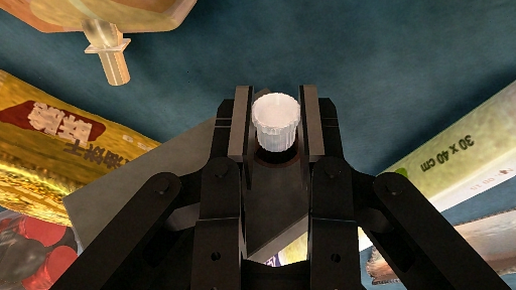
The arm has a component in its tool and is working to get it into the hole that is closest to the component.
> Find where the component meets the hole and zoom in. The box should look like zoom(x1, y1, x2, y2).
zoom(210, 90, 330, 210)
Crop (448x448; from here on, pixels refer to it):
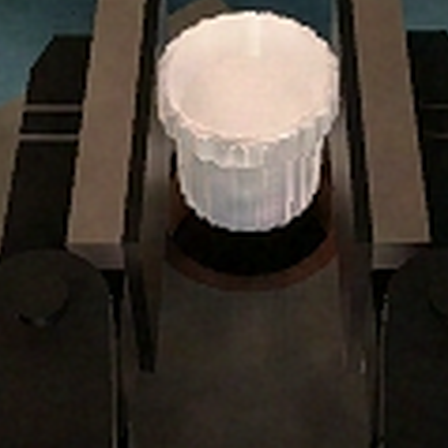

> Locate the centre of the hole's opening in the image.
[248, 205]

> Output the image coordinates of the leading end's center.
[249, 179]

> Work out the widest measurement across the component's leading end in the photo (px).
140 px

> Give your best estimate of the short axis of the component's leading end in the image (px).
108 px

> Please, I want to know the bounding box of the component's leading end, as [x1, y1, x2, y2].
[179, 126, 319, 235]

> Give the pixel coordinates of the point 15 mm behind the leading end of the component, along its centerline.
[247, 90]

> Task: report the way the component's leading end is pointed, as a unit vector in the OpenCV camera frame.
[0.05, 0.61, 0.79]

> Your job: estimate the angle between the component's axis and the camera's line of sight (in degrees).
38 deg

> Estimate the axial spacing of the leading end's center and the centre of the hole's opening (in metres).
0.011 m

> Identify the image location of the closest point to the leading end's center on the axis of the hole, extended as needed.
[247, 146]

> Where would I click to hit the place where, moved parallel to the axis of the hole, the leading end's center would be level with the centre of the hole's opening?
[250, 237]

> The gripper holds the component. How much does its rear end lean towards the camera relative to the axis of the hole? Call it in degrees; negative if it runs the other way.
0

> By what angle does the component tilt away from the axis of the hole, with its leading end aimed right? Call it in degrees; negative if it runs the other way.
0

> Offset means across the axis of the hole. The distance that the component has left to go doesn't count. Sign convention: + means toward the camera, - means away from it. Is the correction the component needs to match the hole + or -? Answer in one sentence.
The correction is -.

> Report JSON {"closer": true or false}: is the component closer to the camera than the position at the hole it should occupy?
{"closer": true}
